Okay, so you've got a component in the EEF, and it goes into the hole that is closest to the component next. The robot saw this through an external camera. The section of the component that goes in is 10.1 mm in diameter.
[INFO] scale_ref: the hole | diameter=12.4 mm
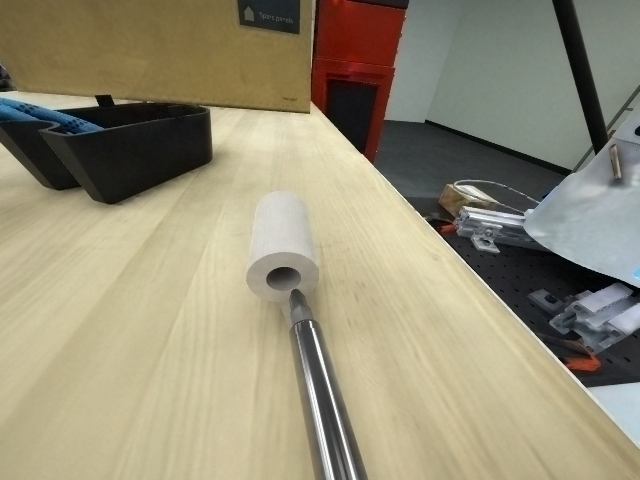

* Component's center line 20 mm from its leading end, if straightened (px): [299, 346]
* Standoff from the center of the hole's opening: 4 mm
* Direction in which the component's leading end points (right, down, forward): [-0.28, -0.61, 0.74]

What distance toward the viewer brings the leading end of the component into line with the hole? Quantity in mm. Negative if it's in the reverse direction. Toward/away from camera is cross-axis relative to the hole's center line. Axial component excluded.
+2

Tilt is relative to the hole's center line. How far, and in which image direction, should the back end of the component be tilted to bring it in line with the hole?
7° to the left

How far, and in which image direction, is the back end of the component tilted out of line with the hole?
7° to the right
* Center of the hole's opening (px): [283, 279]
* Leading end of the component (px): [295, 290]
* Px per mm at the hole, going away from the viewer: 1.9
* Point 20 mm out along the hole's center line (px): [285, 330]
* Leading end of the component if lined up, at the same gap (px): [284, 288]
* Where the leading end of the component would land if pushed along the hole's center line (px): [294, 282]
